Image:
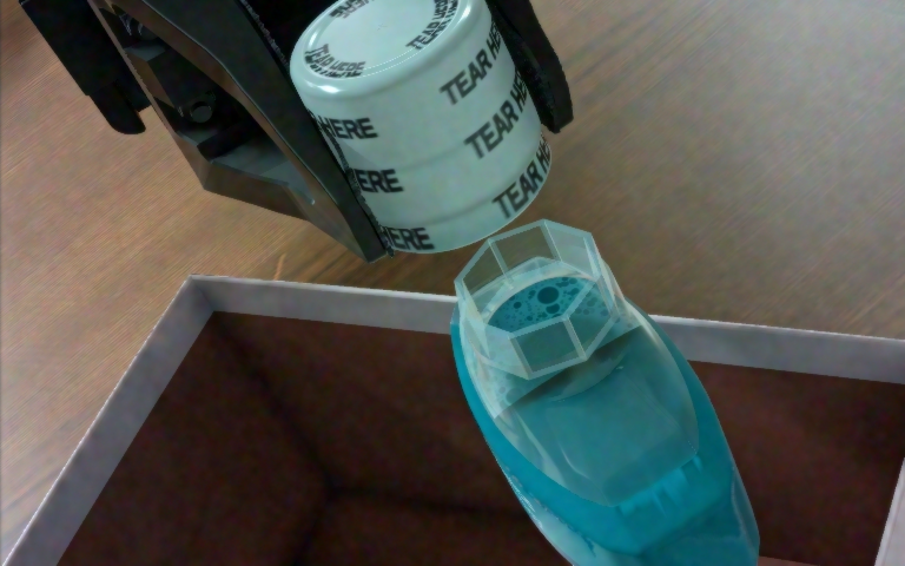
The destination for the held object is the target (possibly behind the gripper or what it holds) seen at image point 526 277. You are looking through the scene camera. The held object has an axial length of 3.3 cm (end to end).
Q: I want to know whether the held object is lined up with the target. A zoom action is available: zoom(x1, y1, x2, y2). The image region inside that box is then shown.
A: zoom(210, 0, 650, 440)
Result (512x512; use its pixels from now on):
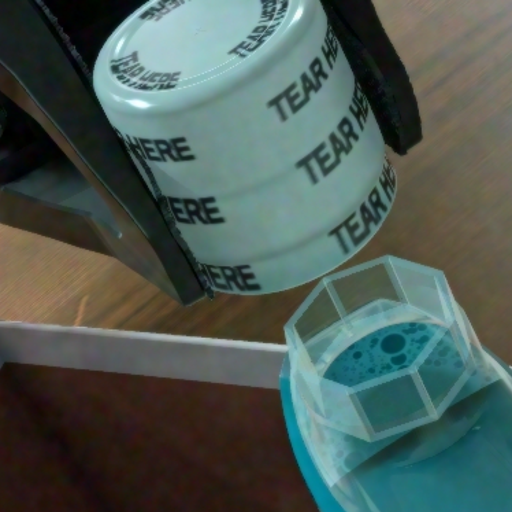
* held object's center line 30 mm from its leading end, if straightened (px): [211, 57]
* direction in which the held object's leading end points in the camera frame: [0.36, 0.71, 0.60]
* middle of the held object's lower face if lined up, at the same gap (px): [319, 221]
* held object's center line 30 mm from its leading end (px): [206, 45]
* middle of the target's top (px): [367, 322]
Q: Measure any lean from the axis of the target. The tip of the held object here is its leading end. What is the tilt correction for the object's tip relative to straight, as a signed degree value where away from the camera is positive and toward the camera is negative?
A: +6°
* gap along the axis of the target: 21 mm
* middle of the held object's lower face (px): [291, 220]
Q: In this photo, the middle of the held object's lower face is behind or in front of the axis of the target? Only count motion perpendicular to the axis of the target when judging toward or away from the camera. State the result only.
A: behind
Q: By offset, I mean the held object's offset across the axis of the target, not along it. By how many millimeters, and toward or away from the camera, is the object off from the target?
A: 3 mm away from the camera.
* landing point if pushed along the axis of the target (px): [339, 320]
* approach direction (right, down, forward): [0.34, 0.65, 0.68]
